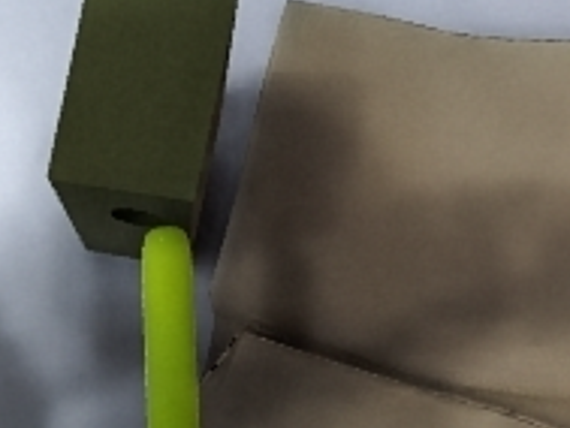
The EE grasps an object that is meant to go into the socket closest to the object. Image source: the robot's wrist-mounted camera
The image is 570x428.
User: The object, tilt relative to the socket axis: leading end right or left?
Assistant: left
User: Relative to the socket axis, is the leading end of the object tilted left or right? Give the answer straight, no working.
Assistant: left
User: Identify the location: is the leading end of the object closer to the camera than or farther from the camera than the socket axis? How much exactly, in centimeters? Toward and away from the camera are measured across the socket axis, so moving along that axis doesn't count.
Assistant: Unclear from this view: probably between 0.9 cm closer and 0.3 cm farther. A closer look or another angle would help.
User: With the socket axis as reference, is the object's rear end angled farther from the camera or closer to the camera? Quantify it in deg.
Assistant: 0°
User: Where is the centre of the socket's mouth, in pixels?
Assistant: (137, 218)
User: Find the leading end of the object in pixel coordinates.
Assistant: (165, 229)
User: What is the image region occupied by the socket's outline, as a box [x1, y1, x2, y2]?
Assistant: [110, 208, 165, 227]
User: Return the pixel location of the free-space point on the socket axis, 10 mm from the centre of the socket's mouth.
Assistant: (129, 258)
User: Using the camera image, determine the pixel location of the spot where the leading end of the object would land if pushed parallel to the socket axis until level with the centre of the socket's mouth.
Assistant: (168, 214)
